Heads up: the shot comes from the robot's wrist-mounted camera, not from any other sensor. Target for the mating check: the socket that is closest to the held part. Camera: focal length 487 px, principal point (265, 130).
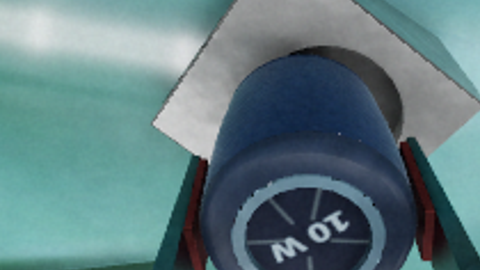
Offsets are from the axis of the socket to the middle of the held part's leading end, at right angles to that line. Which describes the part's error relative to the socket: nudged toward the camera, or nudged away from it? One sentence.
It's nudged away from the camera.
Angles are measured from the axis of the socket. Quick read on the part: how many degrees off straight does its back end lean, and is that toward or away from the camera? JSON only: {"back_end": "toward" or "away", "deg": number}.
{"back_end": "toward", "deg": 2.5}
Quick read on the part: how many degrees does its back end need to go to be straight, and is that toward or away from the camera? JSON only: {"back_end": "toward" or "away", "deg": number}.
{"back_end": "away", "deg": 2.5}
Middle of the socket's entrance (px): (325, 119)
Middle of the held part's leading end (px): (301, 125)
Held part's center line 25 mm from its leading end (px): (302, 149)
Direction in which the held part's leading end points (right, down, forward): [0.04, -0.44, 0.90]
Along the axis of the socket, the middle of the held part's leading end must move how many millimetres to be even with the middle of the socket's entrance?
Unclear from this far: roughly 0 to 21 mm. A closer look would settle it.
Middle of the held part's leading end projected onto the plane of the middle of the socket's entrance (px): (303, 119)
